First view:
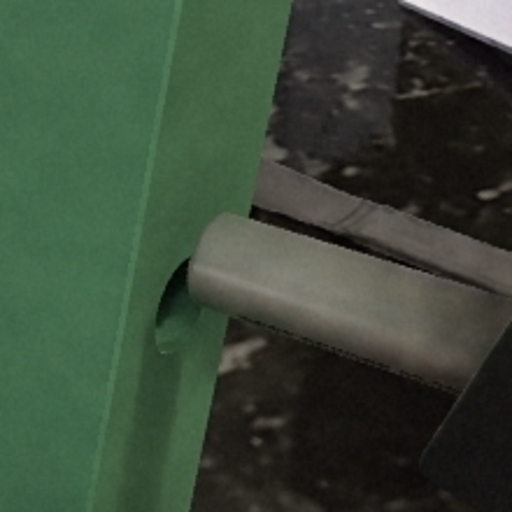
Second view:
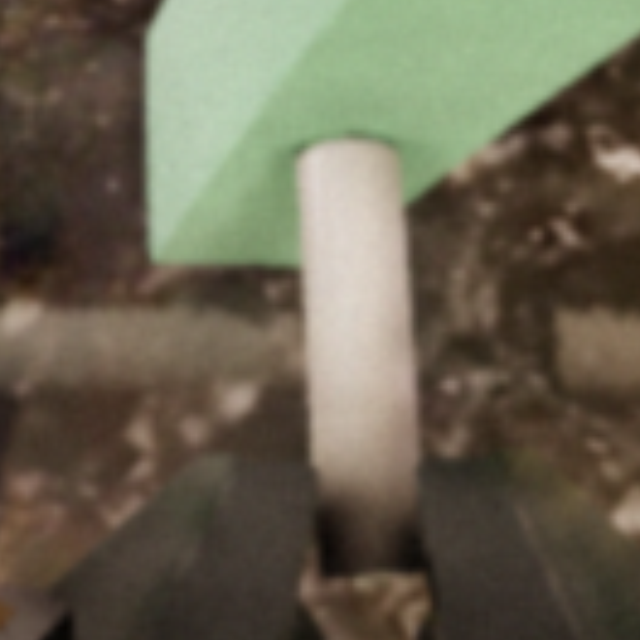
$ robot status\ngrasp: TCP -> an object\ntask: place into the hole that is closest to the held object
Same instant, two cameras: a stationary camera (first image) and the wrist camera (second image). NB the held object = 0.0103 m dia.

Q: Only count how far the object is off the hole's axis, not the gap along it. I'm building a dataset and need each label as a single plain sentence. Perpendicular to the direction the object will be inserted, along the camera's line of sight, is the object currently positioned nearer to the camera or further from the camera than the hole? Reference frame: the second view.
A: It is positioned nearer to the camera.
